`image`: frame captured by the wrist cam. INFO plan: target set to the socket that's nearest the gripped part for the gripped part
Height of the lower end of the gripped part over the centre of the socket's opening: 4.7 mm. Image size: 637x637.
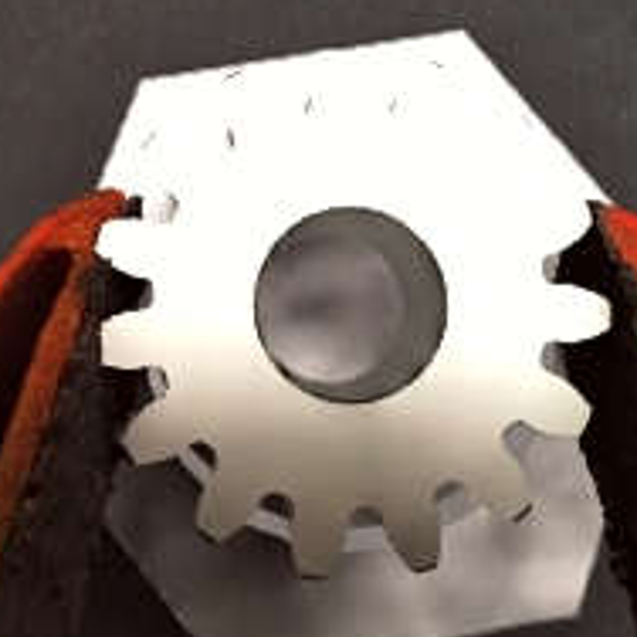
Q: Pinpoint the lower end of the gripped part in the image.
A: (329, 307)
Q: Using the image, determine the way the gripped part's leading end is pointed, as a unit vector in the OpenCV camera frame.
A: [-0.04, 0.17, 0.99]
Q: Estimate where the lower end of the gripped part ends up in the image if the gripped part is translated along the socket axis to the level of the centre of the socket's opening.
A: (327, 307)
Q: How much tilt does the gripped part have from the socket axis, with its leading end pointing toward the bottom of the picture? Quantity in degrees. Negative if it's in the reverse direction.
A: 0
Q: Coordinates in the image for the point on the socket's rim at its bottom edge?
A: (353, 553)
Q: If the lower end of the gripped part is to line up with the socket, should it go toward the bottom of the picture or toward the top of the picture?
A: Down
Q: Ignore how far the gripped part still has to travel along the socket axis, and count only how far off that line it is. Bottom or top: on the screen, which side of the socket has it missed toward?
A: top
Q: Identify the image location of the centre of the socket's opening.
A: (351, 339)
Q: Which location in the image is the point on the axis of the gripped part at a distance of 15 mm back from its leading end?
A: (341, 305)
